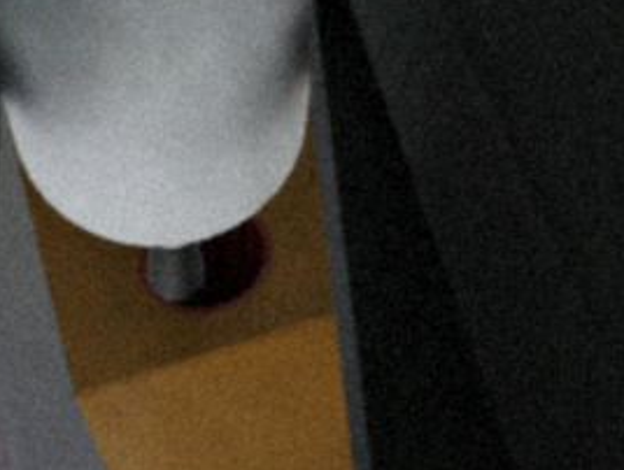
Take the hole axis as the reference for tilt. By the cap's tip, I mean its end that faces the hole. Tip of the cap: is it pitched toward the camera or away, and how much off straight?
Away, 16°

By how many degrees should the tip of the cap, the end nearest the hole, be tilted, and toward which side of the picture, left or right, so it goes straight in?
4° to the right

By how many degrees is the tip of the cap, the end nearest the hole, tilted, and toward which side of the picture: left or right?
4° to the left

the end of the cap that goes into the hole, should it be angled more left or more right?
right

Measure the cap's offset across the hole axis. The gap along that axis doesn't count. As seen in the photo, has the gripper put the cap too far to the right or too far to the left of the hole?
It has put it too far to the left.

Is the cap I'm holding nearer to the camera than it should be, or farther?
It's nearer than it should be.
